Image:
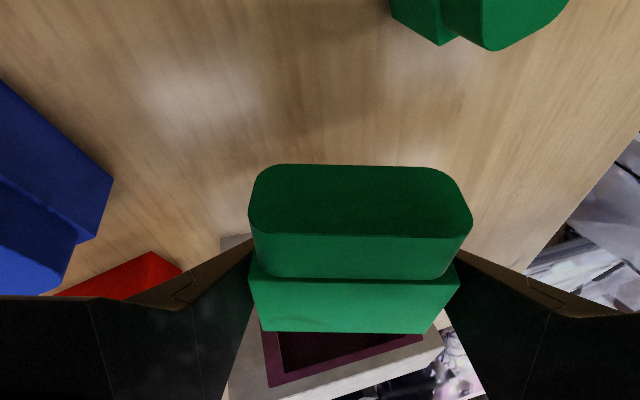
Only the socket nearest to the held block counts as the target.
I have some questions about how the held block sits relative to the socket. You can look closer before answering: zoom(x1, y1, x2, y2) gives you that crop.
zoom(210, 130, 480, 400)
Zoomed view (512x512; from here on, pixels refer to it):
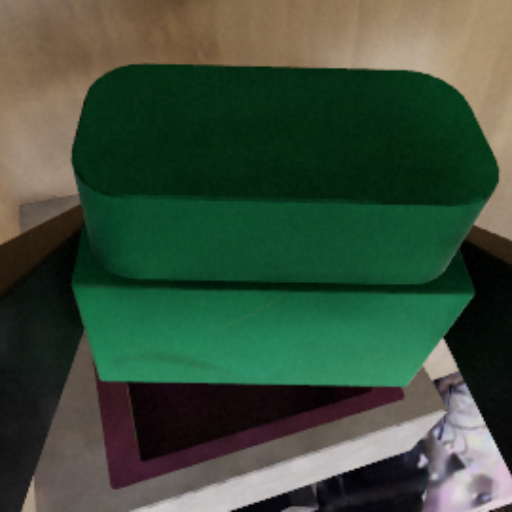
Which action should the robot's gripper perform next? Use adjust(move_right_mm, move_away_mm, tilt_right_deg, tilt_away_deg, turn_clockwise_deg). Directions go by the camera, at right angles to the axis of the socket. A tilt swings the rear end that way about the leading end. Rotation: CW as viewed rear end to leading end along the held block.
adjust(0.0, 7.1, 0, 0, -16)
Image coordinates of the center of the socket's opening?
(242, 362)
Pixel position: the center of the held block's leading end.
(250, 311)
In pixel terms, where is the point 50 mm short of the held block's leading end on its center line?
(275, 162)
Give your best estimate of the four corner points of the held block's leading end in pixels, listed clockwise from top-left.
(117, 248), (377, 254), (409, 387), (98, 381)
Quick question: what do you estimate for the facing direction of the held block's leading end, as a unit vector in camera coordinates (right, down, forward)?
[-0.02, 0.71, 0.71]
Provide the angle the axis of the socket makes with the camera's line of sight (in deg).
23°
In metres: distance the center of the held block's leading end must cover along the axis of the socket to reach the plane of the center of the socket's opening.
0.045 m
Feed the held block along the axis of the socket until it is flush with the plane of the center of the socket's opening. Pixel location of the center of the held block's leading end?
(237, 387)
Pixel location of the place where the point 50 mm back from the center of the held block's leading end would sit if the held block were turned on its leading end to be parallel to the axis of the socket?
(276, 162)
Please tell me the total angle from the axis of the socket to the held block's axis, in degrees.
0°
